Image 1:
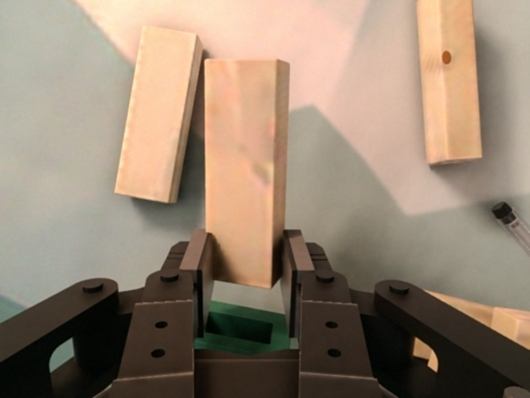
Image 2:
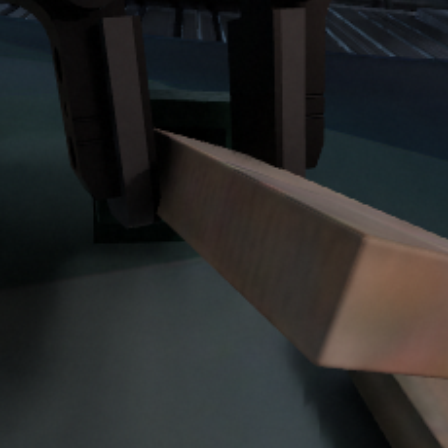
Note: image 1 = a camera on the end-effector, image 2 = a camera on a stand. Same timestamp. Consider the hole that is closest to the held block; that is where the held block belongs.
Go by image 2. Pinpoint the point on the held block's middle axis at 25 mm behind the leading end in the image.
[239, 201]
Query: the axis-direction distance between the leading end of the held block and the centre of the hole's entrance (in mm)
20.1
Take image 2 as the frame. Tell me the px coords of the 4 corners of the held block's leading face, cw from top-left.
[150, 126], [250, 155], [231, 215], [133, 192]
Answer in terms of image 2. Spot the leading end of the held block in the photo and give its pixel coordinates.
[193, 173]
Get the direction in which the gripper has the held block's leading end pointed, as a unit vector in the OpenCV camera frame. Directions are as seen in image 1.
[-0.02, 0.98, 0.21]
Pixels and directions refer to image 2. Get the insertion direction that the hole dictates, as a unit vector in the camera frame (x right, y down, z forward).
[-0.22, -0.36, 0.91]
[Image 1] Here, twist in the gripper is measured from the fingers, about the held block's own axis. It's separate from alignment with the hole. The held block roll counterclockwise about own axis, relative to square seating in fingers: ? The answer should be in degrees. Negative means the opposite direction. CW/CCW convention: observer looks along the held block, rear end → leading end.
-20.9
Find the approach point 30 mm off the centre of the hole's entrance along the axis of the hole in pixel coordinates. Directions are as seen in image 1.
[250, 251]
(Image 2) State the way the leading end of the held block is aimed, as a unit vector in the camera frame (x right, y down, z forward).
[-0.35, -0.36, 0.86]
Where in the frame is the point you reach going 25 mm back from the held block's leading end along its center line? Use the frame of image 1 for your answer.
[246, 210]
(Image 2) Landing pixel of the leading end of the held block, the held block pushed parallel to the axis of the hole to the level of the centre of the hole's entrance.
[177, 157]
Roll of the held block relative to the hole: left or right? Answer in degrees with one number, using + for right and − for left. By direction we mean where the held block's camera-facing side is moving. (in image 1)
-14.5
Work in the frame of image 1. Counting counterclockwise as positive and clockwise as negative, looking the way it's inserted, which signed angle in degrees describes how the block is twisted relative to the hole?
-14.5°
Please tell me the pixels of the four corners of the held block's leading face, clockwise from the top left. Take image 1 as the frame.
[205, 279], [222, 265], [283, 275], [271, 290]
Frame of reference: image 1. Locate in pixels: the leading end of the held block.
[245, 277]
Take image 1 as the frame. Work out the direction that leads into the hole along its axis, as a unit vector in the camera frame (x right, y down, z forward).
[-0.16, 0.96, 0.22]
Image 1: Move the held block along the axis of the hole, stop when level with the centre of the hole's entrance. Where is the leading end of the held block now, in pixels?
[237, 327]
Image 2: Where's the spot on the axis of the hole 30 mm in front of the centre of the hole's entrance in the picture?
[201, 184]
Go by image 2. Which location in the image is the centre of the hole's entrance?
[176, 157]
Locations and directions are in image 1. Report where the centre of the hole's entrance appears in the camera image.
[238, 327]
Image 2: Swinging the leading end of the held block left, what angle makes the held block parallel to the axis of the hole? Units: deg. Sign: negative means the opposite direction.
-8.3
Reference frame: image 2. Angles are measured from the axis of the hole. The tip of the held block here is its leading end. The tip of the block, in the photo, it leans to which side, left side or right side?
left
